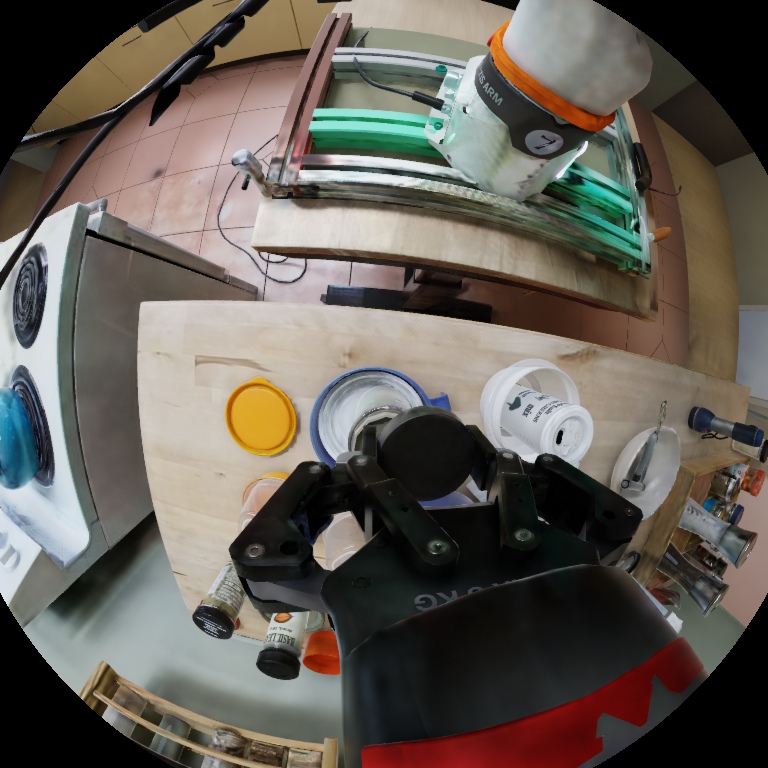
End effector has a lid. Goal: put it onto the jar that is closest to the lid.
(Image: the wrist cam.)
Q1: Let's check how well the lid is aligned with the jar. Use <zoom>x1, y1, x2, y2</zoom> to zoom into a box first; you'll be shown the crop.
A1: <zoom>300, 340, 550, 590</zoom>
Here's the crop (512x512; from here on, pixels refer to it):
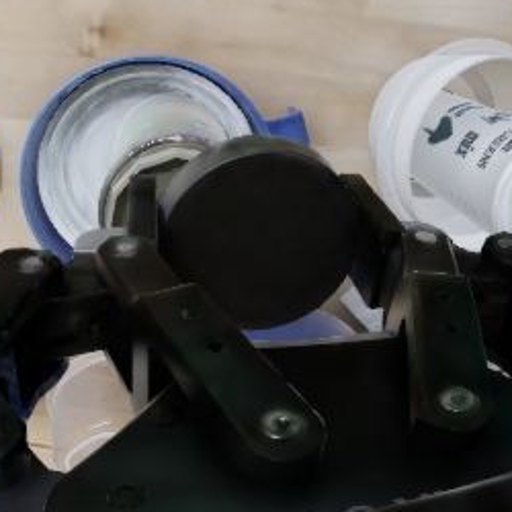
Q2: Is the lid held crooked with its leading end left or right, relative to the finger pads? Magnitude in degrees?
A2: 0 degrees
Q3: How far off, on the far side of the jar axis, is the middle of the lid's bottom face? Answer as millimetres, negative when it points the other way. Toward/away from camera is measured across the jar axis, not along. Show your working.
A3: Leading end at [254, 225], jar at [180, 226]
Gap along the axis ≈ 20.1 mm
Pushed straight on, it lands at [242, 201]
Its miss has a component of 6.4 px toward the camera
Scale that way ≈ 3.22 px/mm
Offset = 6.4 / 3.22 = 2.0 mm
So: -2.0
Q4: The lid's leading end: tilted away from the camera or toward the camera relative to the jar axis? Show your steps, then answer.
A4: Leading end at [254, 225]
10 mm back along its center line: [261, 243]
If it were straight, that would be at [260, 240]
The difference has a component of 3.2 px away from the camera
At about 3.71 px/mm, that's 3.2 / 3.71 = 0.9 mm
Its back end leans asin(0.9 / 10) = 5° that way, so its leading end points toward the camera
So: Toward
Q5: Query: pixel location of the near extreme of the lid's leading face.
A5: [230, 137]
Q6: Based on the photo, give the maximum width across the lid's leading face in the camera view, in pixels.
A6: 192 px
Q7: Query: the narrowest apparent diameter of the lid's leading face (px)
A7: 168 px
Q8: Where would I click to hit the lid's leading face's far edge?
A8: [274, 302]
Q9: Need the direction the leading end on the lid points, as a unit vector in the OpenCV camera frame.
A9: [-0.06, -0.23, 0.97]
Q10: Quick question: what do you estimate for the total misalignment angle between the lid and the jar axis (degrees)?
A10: 5 degrees
